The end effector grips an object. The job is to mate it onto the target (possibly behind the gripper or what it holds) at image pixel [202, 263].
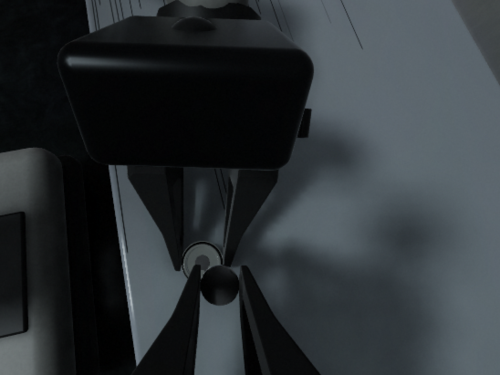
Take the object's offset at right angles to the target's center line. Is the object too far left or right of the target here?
right
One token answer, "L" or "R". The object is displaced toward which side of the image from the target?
R
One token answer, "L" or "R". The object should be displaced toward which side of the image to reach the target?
L
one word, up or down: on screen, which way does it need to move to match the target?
up
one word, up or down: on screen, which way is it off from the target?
down
